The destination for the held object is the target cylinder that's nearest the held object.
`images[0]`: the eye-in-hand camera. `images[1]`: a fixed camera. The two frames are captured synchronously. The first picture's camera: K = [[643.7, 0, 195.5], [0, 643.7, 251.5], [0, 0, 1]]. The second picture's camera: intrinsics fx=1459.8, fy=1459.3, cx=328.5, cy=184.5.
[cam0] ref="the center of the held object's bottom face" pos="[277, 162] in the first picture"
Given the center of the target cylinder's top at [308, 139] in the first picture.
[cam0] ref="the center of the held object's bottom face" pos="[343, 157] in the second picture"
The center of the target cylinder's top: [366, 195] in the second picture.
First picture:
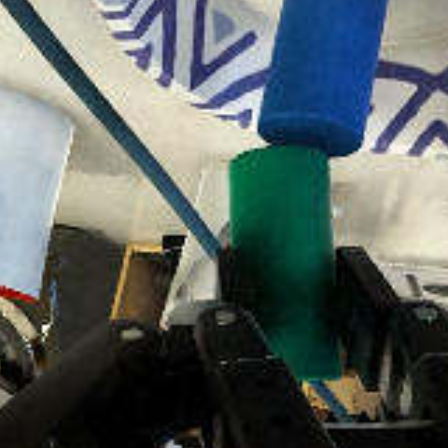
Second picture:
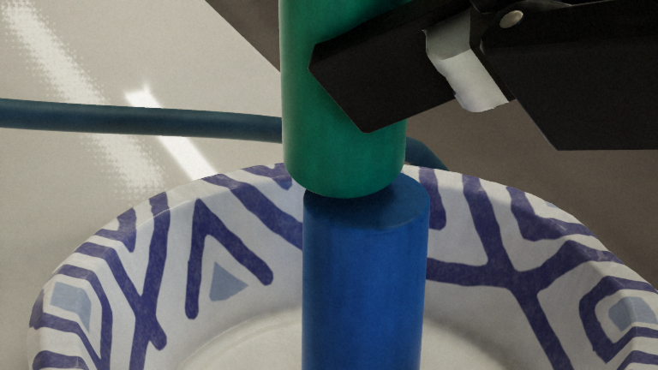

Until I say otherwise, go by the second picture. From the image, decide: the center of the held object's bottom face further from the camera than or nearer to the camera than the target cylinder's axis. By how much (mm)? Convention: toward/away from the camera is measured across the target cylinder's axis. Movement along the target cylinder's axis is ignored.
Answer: 7.0 mm further
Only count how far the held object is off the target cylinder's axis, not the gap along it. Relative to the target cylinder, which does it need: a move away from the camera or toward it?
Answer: toward
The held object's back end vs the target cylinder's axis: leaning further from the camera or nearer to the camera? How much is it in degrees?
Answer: 14° nearer
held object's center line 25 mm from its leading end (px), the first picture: [281, 248]
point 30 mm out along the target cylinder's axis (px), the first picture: [287, 244]
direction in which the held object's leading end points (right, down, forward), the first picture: [-0.02, -0.98, 0.21]
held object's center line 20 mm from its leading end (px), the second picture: [344, 91]
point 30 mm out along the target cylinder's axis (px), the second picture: [370, 78]
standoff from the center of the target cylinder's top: 5.9 mm
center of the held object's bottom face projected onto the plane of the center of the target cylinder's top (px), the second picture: [343, 179]
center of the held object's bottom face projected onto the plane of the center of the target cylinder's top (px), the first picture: [281, 142]
